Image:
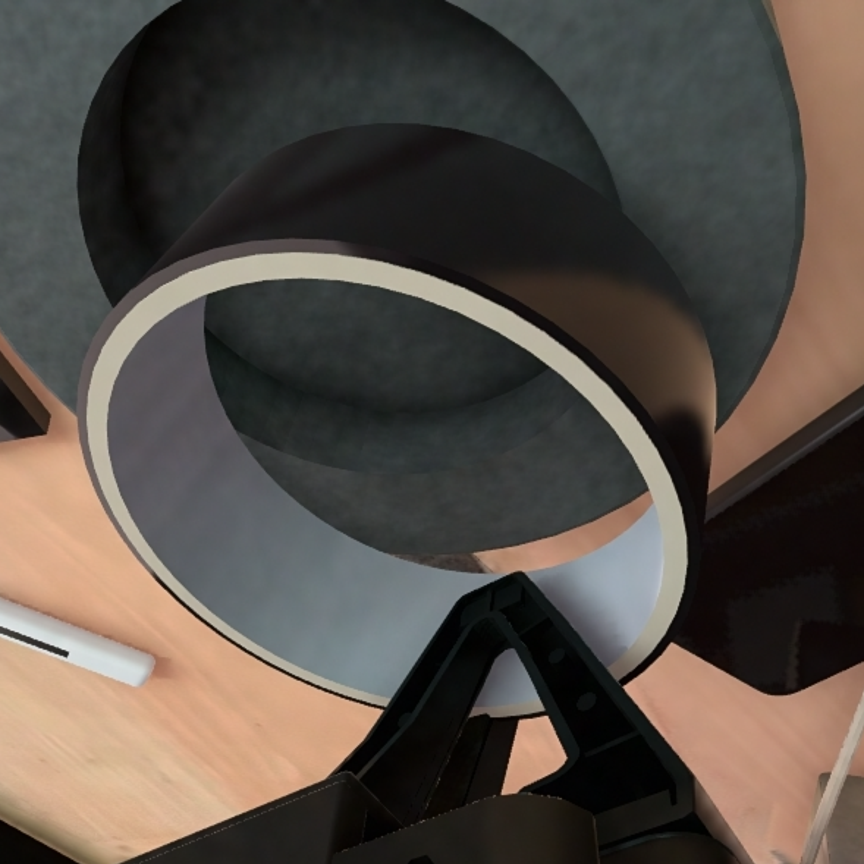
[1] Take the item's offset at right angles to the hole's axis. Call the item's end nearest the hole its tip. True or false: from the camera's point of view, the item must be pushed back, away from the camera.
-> False
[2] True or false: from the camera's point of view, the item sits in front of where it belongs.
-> False
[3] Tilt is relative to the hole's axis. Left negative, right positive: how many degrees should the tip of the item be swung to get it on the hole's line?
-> -8°
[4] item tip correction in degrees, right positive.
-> -8
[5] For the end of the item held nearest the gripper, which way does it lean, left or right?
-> left
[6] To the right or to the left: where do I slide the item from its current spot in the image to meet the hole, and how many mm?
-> To the left, 17.6 mm
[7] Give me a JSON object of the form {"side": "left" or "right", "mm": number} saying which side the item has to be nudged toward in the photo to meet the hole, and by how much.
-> {"side": "left", "mm": 17.6}
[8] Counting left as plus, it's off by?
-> -17.6 mm
